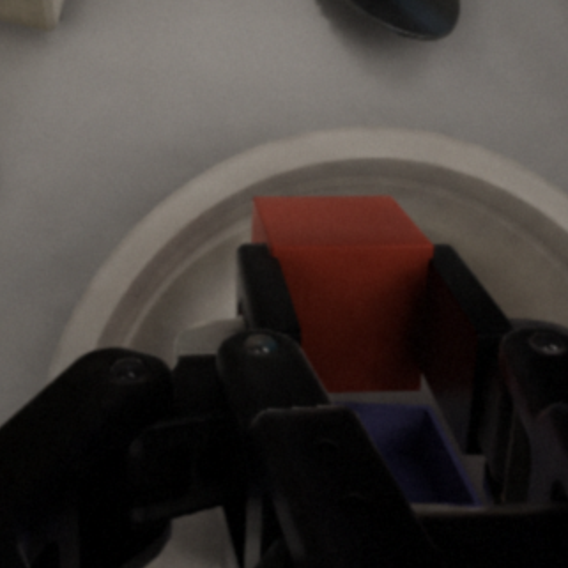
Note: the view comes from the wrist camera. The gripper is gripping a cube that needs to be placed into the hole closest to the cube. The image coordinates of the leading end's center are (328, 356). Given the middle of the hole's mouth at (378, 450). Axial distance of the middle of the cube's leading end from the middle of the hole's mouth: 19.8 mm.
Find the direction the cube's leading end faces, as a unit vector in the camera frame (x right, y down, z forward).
[-0.01, 0.96, 0.27]
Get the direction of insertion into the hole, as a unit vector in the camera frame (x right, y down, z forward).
[-0.09, 0.93, 0.35]
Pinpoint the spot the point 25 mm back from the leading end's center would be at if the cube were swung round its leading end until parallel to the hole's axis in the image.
(347, 244)
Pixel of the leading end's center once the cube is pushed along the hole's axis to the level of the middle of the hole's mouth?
(314, 438)
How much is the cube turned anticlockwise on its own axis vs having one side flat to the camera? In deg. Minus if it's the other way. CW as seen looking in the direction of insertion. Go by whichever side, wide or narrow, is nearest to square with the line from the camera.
12.6
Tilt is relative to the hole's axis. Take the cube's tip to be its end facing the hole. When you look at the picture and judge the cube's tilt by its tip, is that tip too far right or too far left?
The tip is too far right.
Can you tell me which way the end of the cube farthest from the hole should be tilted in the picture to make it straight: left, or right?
Right
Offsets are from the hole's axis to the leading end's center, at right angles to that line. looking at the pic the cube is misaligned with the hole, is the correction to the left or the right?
to the right
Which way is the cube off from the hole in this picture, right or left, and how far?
Left, 13.2 mm
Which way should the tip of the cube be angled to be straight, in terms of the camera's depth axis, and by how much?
Away from the camera, 3.7°
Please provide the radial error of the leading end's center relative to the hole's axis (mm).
13.2 mm
